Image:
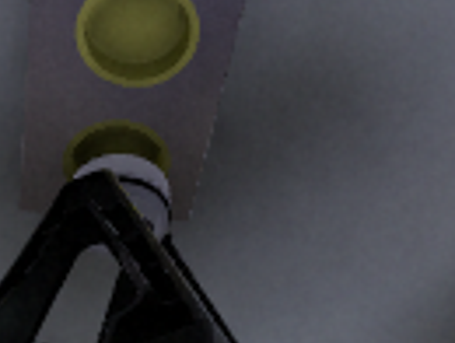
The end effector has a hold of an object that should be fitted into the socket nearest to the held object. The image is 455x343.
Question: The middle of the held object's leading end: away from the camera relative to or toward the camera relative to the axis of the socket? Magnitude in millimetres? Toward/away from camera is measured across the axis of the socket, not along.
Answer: toward, 6.3 mm

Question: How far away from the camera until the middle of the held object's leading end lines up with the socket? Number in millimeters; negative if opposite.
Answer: 6.3

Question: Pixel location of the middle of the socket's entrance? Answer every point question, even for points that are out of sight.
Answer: [116, 164]

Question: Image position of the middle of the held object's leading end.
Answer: [119, 191]

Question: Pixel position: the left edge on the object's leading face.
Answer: [69, 193]

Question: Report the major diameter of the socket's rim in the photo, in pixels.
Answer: 93 px

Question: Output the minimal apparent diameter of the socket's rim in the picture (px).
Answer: 72 px

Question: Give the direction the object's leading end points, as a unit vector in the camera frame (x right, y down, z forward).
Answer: [-0.06, -0.61, 0.79]

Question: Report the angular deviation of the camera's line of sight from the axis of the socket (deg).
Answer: 38 deg

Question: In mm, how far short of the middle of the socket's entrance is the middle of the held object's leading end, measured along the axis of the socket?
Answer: 20.1 mm
